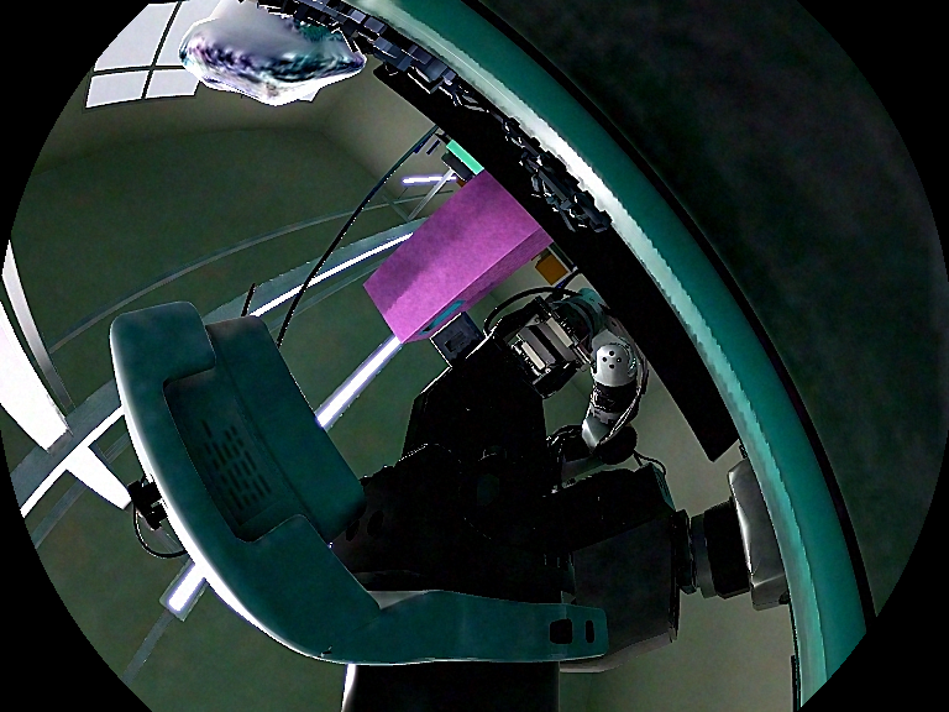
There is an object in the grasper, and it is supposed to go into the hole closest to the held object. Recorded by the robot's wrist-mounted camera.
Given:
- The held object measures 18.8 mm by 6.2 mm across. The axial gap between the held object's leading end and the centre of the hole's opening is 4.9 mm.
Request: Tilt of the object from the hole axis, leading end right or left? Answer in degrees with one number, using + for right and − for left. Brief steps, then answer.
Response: Leading end at (447, 324)
10 mm back along its center line: (460, 343)
If it were straight, that would be at (460, 343)
The difference has a component of 0.8 px right
At about 2.33 px/mm, that's 0.8 / 2.33 = 0.3 mm
Its tail end leans asin(0.3 / 10) = 2° that way, so its leading end points left
Final answer: -2
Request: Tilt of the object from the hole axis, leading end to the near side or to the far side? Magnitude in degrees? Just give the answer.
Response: 7° to the near side
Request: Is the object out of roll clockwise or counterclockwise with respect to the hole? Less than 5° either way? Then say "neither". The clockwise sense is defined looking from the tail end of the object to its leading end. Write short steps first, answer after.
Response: Across its leading end, its midline runs from (431, 337) to (463, 311)
Matched to the hole, that would run from (431, 337) to (463, 311)
So it's rolled about 0°
Final answer: neither
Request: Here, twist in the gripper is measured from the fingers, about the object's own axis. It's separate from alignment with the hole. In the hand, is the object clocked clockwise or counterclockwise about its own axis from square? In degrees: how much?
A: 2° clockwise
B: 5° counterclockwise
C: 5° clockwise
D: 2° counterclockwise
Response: C
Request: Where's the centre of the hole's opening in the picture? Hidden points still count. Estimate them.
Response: (441, 317)
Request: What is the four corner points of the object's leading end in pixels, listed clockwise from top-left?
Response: (429, 338), (460, 312), (465, 310), (434, 335)
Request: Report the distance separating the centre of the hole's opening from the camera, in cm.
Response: 14.8 cm
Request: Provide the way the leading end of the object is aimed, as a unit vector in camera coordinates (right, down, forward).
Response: [-0.60, -0.80, -0.04]
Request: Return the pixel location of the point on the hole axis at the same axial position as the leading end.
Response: (447, 326)
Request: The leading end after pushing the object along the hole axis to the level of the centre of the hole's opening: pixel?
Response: (440, 315)
